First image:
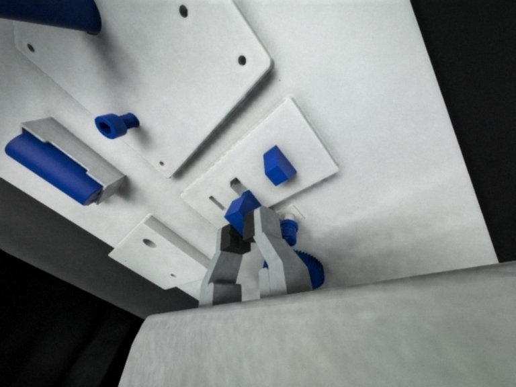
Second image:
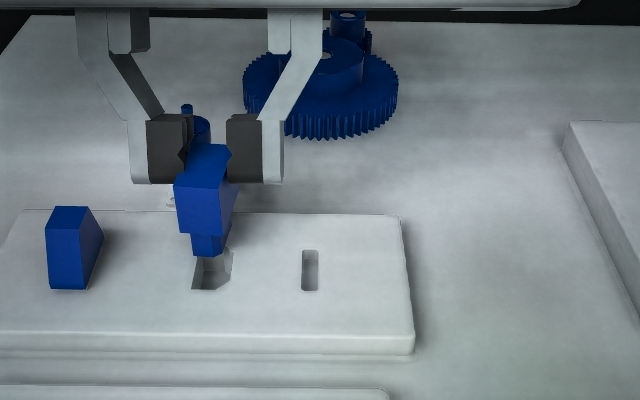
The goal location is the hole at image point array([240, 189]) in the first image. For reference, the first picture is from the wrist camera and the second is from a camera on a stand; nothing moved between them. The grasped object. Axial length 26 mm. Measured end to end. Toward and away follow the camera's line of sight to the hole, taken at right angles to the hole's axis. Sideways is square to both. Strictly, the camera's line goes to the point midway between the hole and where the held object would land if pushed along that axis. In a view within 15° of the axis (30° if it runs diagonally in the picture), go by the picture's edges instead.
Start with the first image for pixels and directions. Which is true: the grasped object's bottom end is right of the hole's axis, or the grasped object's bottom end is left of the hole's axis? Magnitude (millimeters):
10.3 mm right
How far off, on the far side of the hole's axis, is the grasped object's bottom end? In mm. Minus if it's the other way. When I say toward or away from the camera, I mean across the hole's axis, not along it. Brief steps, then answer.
The first image: leading end at (251, 199), hole at (240, 189)
The second image: leading end at (213, 238), hole at (212, 264)
Let g be the gap along the axis, d the offset away from the first image's camera, and s the offset to the right in the first image
s ≈ 10.3 mm
In the first image it looks 2.7 mm out along the axis: 0.65 g + 0.76 d - 0.05 s = 2.7
In the second image it looks 1.1 mm across the axis (right is positive): 0.97 d - 0.25 s = 1.1
Solving: g = 0.5 mm, d = 3.8 mm
=> +3.8
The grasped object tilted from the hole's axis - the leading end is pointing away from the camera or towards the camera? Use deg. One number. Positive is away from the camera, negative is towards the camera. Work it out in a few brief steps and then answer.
If it were straight, the grasped object would be seen about 42° from end-on
It's seen about 41° from end-on
Its tail end leans 42 - 41 = 1° towards the camera, so its leading end points away from the camera
=> +1
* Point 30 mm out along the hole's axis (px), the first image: (225, 218)
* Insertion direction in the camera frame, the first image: [0.23, -0.59, 0.78]
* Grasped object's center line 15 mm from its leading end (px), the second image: (209, 197)
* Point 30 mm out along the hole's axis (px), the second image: (203, 179)
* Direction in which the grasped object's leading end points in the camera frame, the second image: [0.00, 0.79, 0.61]
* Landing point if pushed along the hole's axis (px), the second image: (213, 239)
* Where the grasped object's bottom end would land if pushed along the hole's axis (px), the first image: (251, 199)
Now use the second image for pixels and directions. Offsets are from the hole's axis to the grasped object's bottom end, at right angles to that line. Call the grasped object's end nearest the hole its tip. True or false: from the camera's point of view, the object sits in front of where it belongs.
False
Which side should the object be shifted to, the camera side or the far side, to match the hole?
The camera side, 10.9 mm.
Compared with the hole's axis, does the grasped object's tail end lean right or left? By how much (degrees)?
1° left
